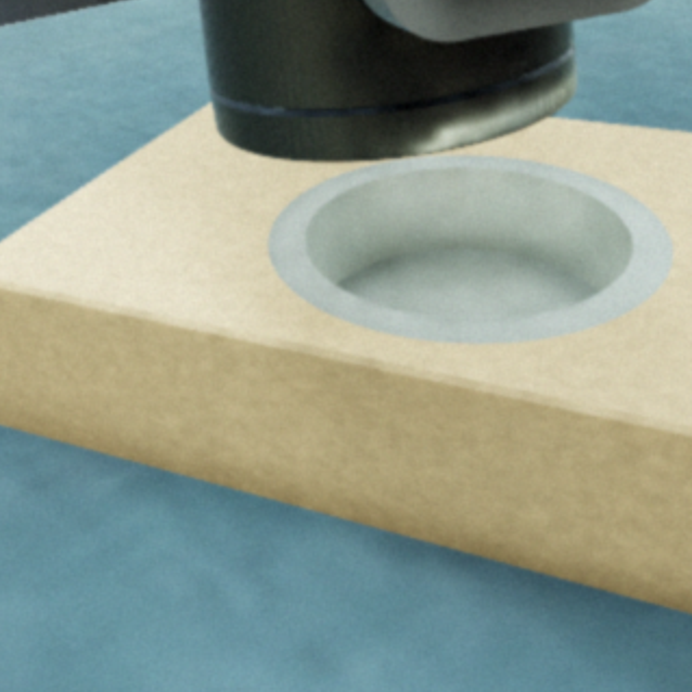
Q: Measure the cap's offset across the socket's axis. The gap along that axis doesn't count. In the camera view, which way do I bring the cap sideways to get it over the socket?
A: To the right

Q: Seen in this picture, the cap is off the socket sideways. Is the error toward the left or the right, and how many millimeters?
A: Toward the left, 7 mm

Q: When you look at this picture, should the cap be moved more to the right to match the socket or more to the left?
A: right

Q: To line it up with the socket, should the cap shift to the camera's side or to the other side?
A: the other side

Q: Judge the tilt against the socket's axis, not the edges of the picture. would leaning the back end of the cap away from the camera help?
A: no

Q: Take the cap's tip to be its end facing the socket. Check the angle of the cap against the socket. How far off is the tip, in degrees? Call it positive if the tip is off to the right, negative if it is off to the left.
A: +6°

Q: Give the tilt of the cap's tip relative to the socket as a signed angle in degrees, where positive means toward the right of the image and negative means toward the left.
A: +6°

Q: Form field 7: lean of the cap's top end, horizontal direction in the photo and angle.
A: Left, 6°
